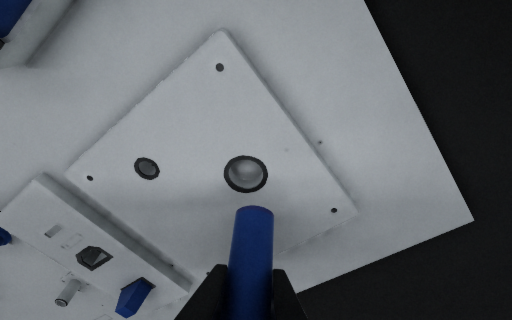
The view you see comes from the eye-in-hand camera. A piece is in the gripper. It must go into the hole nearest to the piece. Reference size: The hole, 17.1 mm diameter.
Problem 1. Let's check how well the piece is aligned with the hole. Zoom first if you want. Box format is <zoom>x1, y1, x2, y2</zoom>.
<zoom>130, 70, 380, 320</zoom>
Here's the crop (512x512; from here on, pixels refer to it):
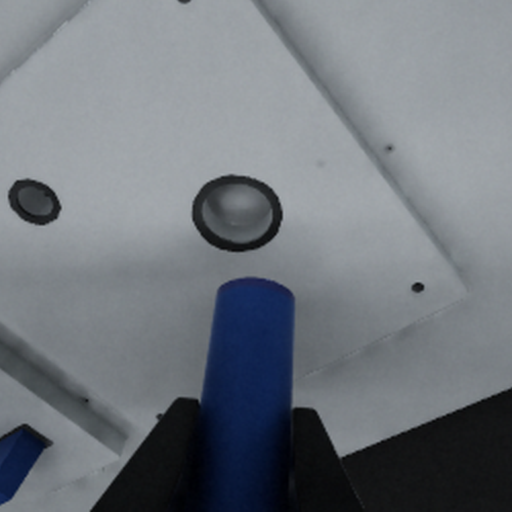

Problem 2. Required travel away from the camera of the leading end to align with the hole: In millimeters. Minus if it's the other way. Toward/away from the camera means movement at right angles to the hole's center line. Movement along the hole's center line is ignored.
-2.7

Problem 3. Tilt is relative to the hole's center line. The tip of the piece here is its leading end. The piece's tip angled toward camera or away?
toward

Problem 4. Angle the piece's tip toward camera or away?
away
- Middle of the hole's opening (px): [237, 214]
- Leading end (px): [255, 296]
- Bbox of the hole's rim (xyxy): [201, 183, 272, 243]
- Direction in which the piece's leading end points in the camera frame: [0.08, -0.75, 0.66]
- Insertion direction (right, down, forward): [0.05, -0.50, 0.87]
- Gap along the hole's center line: 25.1 mm
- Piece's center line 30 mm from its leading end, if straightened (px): [245, 428]
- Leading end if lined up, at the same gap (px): [226, 282]
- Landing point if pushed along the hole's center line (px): [261, 226]
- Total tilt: 19°
